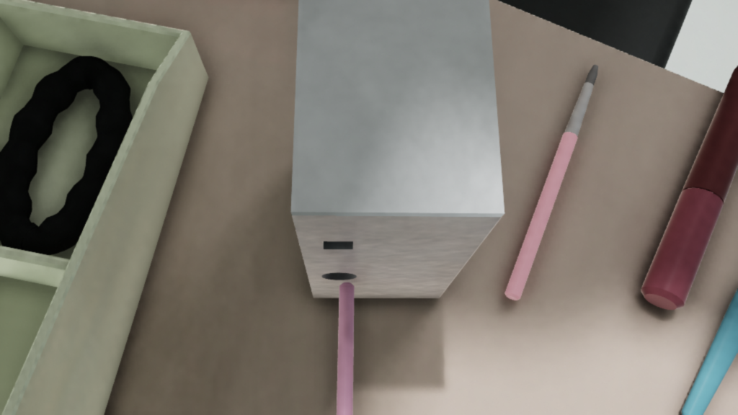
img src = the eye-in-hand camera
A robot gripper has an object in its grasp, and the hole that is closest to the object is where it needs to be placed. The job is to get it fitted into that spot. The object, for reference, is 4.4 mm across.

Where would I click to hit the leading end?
[346, 283]
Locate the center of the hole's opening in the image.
[339, 276]
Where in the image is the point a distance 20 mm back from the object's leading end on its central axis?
[345, 350]
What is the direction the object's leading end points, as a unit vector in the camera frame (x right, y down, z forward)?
[0.00, -0.88, 0.48]
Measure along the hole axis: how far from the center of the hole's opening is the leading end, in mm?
1.3 mm
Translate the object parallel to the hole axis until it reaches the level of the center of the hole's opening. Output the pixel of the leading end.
[346, 279]
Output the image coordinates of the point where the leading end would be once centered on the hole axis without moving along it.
[339, 280]
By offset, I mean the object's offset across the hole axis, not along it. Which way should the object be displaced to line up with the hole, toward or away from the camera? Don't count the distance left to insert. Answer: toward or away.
toward
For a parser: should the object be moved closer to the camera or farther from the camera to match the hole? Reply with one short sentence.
It should be moved closer to the camera.
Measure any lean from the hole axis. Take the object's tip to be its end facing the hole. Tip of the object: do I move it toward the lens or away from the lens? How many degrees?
Toward the lens, 10°
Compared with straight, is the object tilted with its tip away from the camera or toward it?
It's tilted with its tip away from the camera.
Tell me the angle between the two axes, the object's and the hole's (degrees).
10
